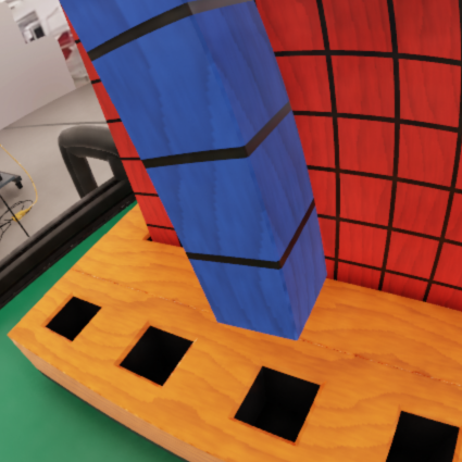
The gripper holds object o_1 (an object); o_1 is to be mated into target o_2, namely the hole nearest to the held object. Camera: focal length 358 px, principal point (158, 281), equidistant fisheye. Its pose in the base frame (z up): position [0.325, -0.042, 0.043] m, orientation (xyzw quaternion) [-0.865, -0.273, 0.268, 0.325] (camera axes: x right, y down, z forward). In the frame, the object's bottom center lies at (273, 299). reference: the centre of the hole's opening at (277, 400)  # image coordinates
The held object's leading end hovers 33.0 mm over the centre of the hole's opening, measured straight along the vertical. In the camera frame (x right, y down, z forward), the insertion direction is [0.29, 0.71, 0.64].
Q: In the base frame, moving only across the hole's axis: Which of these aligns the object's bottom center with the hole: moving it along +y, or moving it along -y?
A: -y
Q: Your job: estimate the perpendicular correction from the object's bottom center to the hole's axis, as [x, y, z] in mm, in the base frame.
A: [0.2, -1.1, 0.0]
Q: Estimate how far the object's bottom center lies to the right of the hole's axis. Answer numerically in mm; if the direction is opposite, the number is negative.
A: 0.4
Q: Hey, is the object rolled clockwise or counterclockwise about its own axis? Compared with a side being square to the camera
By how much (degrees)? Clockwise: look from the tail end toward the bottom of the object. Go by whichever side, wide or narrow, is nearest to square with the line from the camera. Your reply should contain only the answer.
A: clockwise, 34.9°
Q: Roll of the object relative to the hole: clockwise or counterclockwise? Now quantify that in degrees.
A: clockwise, 1.3°
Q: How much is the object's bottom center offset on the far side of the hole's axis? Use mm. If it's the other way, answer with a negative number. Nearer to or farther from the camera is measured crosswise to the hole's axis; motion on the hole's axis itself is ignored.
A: 1.0
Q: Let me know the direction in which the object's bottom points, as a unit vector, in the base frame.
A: [0.14, 0.03, -0.99]
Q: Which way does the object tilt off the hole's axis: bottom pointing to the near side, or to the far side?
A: near side
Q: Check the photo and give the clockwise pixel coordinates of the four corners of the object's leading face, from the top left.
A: (254, 265), (328, 275), (297, 342), (216, 323)
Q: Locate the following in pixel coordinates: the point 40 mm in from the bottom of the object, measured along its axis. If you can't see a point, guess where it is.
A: (179, 37)
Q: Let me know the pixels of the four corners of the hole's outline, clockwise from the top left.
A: (261, 361), (323, 382), (295, 443), (229, 417)
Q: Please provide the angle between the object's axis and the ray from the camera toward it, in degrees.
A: 46.3°
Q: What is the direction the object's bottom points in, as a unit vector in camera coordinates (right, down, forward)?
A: [0.40, 0.73, 0.56]
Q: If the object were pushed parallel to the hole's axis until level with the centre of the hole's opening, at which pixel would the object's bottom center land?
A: (279, 395)
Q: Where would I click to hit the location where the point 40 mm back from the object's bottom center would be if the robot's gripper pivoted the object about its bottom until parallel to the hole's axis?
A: (226, 24)
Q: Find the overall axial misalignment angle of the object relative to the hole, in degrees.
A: 8.2°
